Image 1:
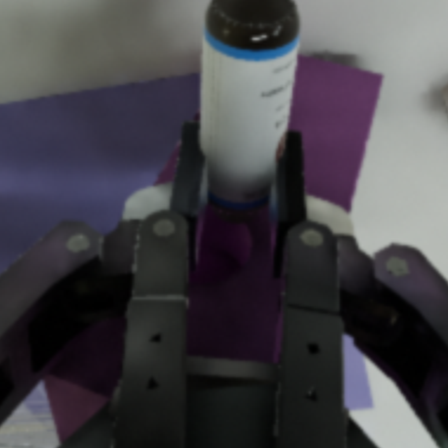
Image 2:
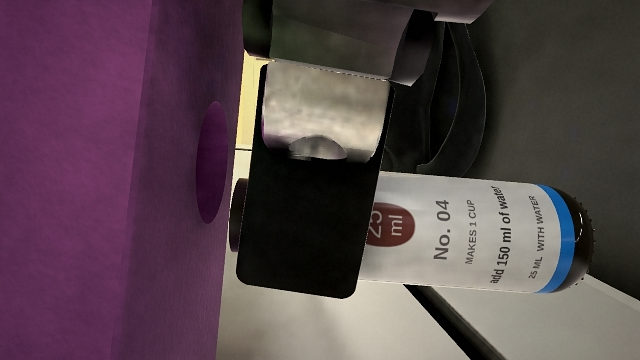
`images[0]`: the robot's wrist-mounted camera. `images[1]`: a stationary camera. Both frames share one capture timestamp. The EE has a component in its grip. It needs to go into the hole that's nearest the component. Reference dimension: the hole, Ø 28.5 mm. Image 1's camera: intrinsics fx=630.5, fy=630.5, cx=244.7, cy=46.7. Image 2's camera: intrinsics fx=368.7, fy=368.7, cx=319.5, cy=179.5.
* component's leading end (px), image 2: x=237, y=214
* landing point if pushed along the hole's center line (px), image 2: x=202, y=212
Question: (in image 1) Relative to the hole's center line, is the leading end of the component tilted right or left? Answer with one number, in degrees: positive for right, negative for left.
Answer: -1
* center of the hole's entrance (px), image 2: x=214, y=163
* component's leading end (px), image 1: x=236, y=202
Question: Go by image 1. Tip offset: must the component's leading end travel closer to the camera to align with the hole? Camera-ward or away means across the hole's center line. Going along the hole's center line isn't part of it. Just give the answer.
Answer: yes
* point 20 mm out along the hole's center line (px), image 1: x=205, y=196
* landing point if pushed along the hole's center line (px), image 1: x=235, y=218
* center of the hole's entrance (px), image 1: x=204, y=241
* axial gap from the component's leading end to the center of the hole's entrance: 8 mm
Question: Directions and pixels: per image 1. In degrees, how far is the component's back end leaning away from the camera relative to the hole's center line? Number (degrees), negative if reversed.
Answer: 0
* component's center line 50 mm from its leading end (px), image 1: x=248, y=74
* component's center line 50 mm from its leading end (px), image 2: x=464, y=232
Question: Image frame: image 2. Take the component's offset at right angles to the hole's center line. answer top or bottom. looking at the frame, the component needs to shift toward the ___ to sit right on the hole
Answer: top
